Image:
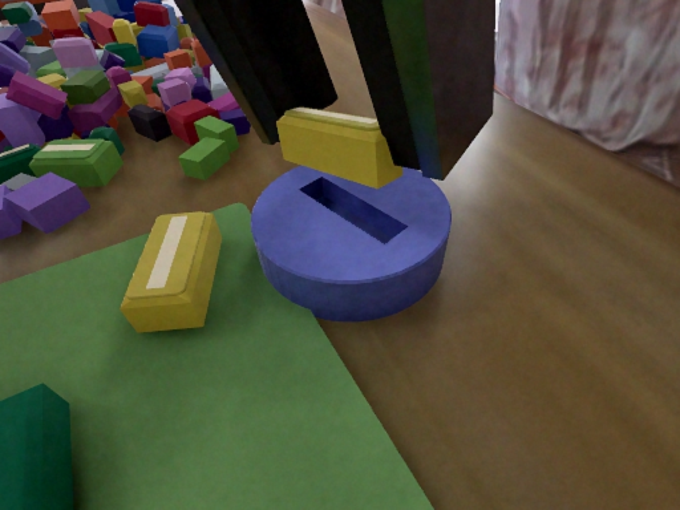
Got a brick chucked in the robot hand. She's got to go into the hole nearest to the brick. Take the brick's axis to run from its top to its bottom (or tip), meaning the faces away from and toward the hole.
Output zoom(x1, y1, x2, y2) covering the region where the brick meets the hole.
zoom(240, 60, 490, 310)
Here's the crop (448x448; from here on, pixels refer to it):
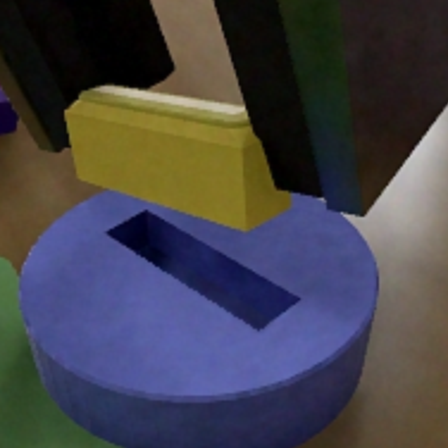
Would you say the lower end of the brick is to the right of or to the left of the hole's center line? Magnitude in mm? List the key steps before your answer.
Bottom at (174, 192), hole at (196, 263)
Gap along the axis ≈ 15.6 mm
Pushed straight in, it lands at (180, 284)
Its miss has a component of 17.1 px to the left
Scale that way ≈ 6.75 px/mm
Offset = 17.1 / 6.75 = 2.5 mm
=> Left, 2.5 mm
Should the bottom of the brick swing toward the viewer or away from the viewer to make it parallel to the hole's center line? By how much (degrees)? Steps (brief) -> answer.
Bottom at (174, 192)
10 mm back along its center line: (165, 114)
If it were straight, that would be at (170, 119)
The difference has a component of 7.3 px away from the viewer
At about 3.88 px/mm, that's 7.3 / 3.88 = 1.9 mm
Its top leans asin(1.9 / 10) = 11° that way, so its bottom points toward the viewer
=> Away, 11°
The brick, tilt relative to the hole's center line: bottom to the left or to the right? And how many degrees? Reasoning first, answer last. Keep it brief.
Bottom at (174, 192)
10 mm back along its center line: (165, 114)
If it were straight, that would be at (170, 119)
The difference has a component of 5.1 px to the left
At about 8.3 px/mm, that's 5.1 / 8.3 = 0.6 mm
Its top leans asin(0.6 / 10) = 3° that way, so its bottom points to the right
=> Right, 3°
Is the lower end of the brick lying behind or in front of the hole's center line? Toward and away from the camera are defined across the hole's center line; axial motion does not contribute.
In front
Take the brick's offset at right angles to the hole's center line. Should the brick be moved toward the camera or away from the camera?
away from the camera
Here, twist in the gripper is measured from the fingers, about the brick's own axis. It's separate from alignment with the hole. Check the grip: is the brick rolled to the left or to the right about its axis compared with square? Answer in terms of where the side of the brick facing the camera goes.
Left
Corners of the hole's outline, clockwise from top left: (104, 232), (145, 209), (301, 299), (258, 331)
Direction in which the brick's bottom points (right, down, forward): [0.11, 0.82, 0.56]
